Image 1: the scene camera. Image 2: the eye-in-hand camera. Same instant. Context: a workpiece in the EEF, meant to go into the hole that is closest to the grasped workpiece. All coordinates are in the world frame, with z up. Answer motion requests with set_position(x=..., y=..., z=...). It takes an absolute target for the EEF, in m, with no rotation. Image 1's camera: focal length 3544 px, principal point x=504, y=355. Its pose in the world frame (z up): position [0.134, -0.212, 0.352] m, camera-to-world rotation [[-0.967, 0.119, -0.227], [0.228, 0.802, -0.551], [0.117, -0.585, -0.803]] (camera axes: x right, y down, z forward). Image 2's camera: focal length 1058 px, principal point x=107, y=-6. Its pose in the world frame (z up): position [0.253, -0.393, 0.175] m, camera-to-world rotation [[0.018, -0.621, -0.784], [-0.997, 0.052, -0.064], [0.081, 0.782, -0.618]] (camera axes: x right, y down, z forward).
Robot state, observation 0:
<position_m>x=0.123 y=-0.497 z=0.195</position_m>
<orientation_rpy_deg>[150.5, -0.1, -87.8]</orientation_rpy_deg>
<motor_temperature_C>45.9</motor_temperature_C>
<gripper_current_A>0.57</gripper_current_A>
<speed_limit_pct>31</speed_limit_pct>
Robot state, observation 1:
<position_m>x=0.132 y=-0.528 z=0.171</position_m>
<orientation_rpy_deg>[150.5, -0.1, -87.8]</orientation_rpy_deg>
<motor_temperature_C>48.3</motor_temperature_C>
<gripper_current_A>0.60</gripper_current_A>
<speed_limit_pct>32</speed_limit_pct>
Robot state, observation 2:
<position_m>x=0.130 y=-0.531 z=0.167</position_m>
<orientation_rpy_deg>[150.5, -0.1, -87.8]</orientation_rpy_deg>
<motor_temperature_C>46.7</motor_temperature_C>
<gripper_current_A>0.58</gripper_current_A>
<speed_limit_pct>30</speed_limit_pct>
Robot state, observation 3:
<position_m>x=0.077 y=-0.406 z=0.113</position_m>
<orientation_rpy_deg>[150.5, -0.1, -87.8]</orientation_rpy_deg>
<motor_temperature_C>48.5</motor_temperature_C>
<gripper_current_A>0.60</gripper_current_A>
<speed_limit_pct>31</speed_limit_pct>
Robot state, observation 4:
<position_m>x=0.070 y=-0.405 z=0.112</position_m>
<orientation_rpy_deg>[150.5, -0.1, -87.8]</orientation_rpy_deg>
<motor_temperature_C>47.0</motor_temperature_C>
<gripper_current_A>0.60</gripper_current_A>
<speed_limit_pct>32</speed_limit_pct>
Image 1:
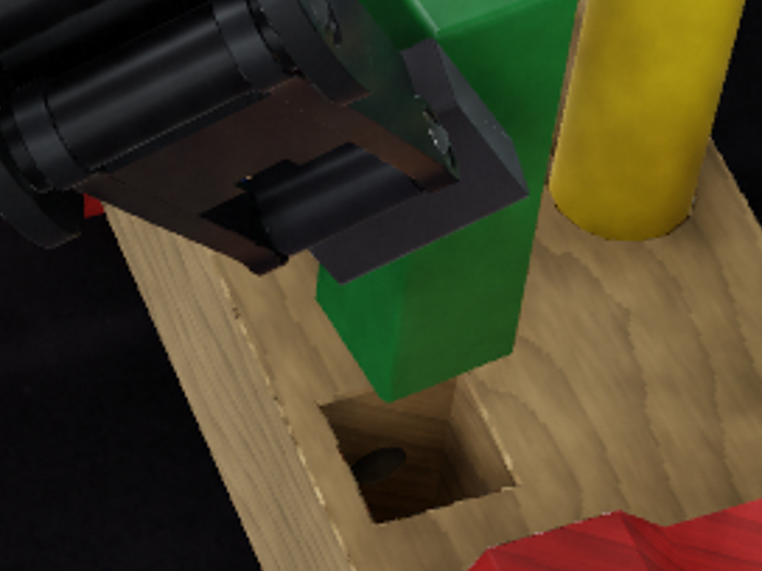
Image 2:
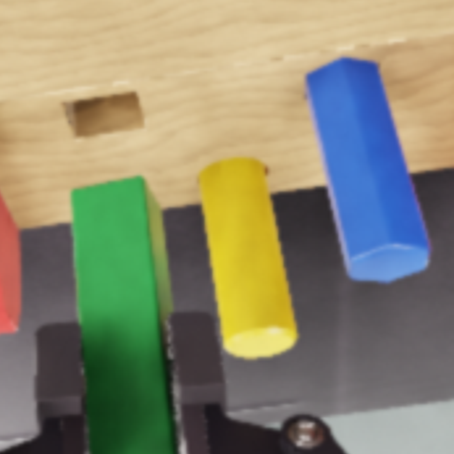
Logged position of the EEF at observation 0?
x=0.123 y=-0.497 z=0.195
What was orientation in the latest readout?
[150.5, -0.1, -87.8]
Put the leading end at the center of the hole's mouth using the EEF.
set_position(x=0.068, y=-0.405, z=0.092)
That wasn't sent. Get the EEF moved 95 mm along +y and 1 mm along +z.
set_position(x=0.070, y=-0.310, z=0.113)
